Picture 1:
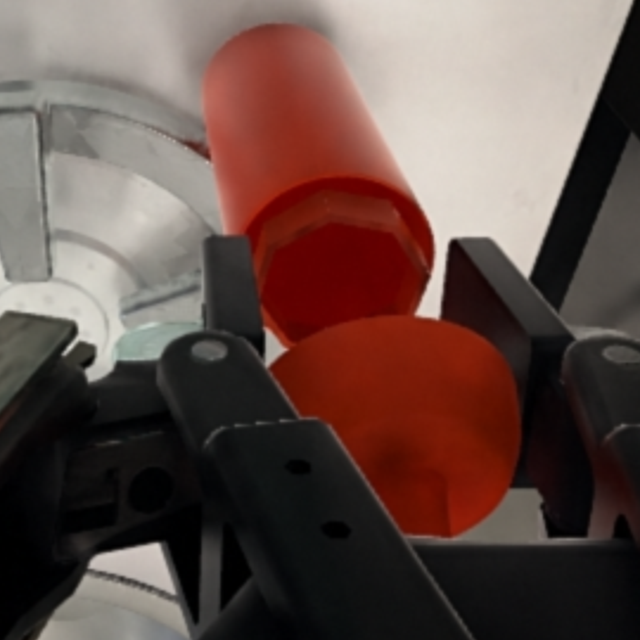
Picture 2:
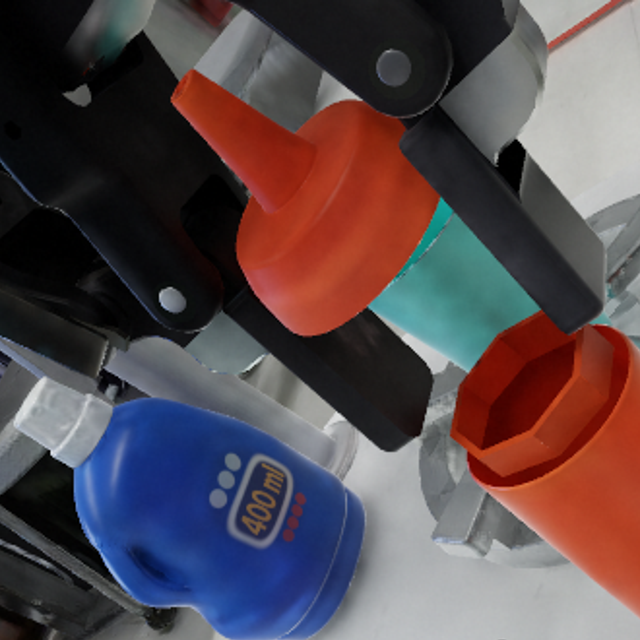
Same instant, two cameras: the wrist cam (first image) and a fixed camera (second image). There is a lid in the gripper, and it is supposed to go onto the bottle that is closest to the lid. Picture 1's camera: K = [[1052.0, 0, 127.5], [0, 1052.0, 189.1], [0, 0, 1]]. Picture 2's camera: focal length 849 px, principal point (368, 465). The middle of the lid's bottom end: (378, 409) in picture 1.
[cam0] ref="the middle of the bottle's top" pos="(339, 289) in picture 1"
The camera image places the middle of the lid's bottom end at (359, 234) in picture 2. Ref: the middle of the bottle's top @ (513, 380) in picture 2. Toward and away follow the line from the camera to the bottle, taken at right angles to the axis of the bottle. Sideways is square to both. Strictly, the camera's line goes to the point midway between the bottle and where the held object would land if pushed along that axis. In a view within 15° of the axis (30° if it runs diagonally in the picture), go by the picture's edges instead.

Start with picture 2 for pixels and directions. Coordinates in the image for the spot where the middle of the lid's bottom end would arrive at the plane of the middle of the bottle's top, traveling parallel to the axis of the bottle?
(512, 360)

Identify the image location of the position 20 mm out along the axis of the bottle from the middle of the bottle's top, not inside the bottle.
(427, 311)

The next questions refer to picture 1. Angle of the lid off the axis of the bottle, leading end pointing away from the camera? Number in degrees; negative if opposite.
-8

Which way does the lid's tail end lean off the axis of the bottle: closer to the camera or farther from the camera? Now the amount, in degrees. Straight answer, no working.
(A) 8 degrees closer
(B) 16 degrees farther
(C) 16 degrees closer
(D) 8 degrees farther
D

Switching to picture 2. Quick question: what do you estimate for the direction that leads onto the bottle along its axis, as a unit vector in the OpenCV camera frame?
[0.74, 0.49, 0.46]

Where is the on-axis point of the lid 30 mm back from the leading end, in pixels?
(190, 106)

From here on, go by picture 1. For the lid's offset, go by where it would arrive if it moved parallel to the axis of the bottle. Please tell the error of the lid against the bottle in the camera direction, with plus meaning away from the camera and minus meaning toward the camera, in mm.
-5.0 mm

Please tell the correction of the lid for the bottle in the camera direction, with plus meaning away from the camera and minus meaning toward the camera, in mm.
+5.0 mm

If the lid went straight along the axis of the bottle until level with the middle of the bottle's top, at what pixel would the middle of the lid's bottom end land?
(342, 263)

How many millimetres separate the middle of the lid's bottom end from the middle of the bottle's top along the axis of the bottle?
34.6 mm

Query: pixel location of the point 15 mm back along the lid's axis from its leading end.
(399, 504)

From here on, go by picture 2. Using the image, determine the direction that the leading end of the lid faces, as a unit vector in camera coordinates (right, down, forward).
[0.73, 0.40, 0.56]

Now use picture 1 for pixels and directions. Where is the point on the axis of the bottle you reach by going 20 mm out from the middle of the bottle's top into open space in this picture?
(357, 368)

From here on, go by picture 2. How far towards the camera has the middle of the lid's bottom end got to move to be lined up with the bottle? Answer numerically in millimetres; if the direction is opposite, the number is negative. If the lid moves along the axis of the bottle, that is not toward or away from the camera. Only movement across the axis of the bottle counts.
4.6
